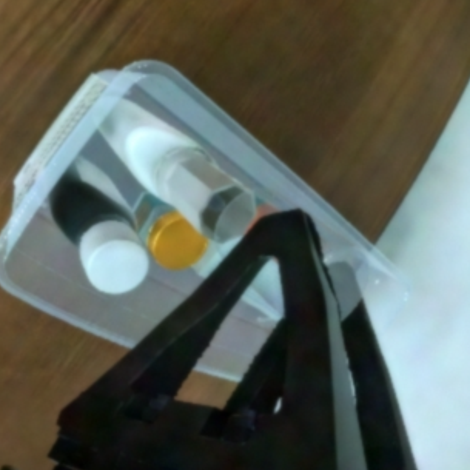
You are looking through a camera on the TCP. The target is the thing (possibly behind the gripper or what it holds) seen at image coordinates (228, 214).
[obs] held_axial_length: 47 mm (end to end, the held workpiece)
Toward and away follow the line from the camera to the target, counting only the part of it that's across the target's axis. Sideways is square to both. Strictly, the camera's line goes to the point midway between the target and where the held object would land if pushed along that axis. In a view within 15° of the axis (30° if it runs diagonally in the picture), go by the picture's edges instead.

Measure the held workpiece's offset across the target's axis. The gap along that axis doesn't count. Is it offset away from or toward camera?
Away
